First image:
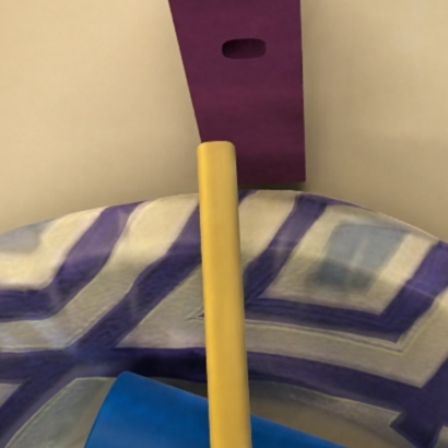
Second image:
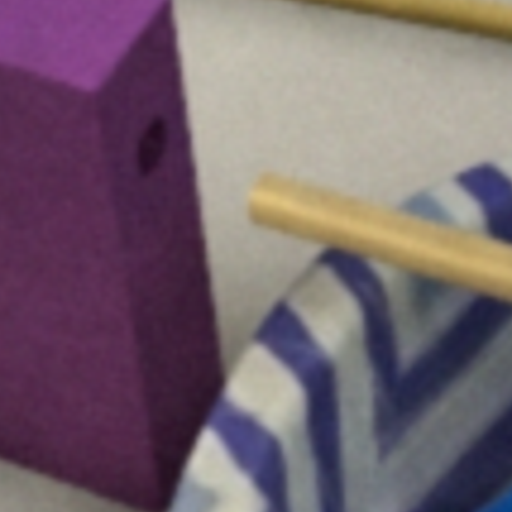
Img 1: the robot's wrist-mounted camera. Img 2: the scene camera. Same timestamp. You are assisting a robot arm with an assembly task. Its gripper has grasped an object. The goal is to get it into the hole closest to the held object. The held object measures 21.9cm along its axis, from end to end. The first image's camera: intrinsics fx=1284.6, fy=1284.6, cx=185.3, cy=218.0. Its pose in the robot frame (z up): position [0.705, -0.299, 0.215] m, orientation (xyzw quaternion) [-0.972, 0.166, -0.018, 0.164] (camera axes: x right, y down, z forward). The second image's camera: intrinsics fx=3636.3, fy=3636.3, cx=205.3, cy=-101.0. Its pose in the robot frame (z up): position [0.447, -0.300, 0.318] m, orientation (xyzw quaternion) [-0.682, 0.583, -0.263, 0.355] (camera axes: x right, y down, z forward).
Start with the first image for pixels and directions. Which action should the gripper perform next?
Shift the object 4.3 mm right and 2.4 mm away from the camera. Then slide it straight in.
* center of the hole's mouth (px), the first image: (244, 48)
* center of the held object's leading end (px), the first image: (216, 147)
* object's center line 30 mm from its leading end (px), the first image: (227, 370)
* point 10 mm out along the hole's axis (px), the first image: (246, 115)
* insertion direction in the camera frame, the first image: [-0.02, -0.95, 0.32]
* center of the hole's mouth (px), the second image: (151, 146)
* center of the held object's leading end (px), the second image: (257, 196)
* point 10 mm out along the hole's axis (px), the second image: (232, 172)
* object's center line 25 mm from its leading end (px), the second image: (472, 262)
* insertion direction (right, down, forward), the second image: [-0.88, -0.25, 0.41]
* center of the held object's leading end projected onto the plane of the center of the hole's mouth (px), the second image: (130, 154)
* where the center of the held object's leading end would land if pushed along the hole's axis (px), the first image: (212, 42)
